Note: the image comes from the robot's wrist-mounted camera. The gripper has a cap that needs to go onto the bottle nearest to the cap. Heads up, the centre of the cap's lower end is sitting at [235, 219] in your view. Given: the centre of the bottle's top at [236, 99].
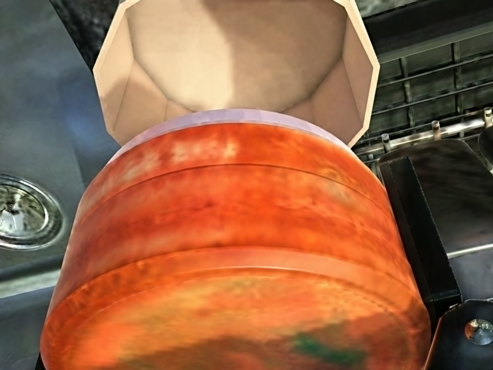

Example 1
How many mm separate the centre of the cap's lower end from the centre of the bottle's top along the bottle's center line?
16 mm
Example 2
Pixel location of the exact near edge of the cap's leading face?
[236, 106]
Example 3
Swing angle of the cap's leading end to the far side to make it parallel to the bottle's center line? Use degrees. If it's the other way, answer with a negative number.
+3
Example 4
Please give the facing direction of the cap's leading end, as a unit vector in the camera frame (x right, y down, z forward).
[-0.04, -0.71, 0.70]
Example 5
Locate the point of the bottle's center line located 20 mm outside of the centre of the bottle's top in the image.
[236, 155]
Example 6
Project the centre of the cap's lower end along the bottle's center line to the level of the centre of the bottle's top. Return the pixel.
[235, 175]
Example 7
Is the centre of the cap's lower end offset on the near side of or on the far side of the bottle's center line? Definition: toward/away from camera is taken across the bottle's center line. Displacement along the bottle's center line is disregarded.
Far side
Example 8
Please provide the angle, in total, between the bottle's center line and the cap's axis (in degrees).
3
